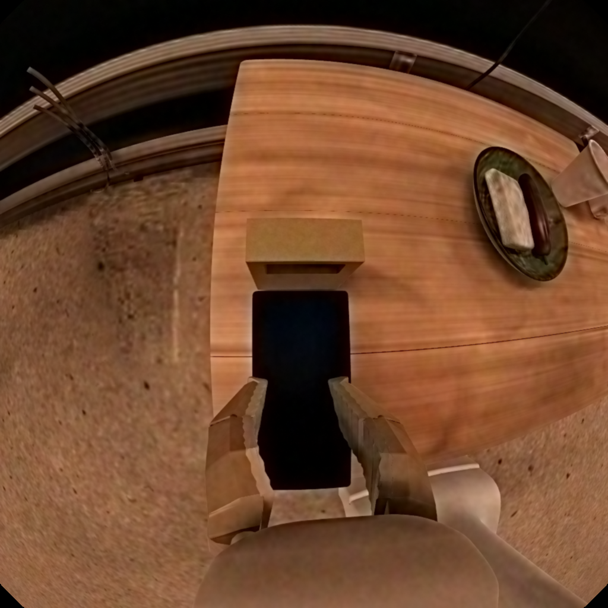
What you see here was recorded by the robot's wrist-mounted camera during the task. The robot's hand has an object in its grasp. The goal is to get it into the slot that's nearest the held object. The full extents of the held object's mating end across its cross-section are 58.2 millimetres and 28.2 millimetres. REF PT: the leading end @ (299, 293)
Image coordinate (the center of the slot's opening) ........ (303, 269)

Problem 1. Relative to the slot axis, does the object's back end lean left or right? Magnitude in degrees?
0°
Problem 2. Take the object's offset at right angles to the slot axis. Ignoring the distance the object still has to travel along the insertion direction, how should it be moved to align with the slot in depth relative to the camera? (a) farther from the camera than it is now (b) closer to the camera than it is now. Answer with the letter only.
a
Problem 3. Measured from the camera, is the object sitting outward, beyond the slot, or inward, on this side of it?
Inward
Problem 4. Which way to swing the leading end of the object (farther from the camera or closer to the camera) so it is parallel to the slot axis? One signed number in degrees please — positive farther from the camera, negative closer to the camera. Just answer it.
0
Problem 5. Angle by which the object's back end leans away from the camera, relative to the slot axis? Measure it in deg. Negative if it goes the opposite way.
0
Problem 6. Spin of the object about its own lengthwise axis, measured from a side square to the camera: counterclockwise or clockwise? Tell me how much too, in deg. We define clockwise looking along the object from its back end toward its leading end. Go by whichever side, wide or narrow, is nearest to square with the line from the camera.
Clockwise, 3°
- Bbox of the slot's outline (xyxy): [263, 264, 346, 274]
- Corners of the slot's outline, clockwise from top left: (263, 264), (346, 264), (338, 273), (265, 274)
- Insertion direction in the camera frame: [-0.02, -0.99, 0.13]
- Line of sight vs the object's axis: 80°
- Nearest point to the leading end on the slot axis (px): (304, 300)
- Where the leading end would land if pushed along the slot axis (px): (298, 258)
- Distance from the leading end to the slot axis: 29 mm
